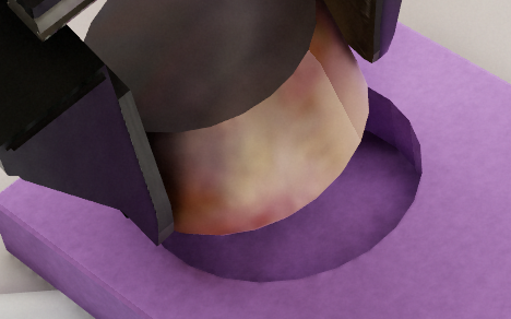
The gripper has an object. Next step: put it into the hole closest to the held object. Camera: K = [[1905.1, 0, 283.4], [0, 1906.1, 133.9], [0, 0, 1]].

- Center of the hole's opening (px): (279, 171)
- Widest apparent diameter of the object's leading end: 263 px
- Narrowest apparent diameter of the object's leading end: 192 px
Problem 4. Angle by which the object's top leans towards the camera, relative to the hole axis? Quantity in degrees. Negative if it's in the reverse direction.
3
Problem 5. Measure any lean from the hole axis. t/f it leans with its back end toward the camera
true
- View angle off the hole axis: 44 degrees
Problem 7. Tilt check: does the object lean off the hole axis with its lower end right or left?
Right
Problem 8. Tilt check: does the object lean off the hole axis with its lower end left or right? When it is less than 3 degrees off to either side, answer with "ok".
Right
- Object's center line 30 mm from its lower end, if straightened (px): (216, 25)
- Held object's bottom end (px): (239, 132)
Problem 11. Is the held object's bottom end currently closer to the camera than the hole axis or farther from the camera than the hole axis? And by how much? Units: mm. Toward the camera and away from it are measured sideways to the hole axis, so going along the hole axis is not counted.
Farther, 8 mm
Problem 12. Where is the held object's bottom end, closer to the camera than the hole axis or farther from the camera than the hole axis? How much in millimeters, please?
Farther, 8 mm
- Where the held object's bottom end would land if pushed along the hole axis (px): (243, 149)
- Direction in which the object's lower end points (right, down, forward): [0.26, 0.62, 0.74]
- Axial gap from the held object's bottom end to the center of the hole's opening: 5 mm
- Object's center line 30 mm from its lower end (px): (196, 35)
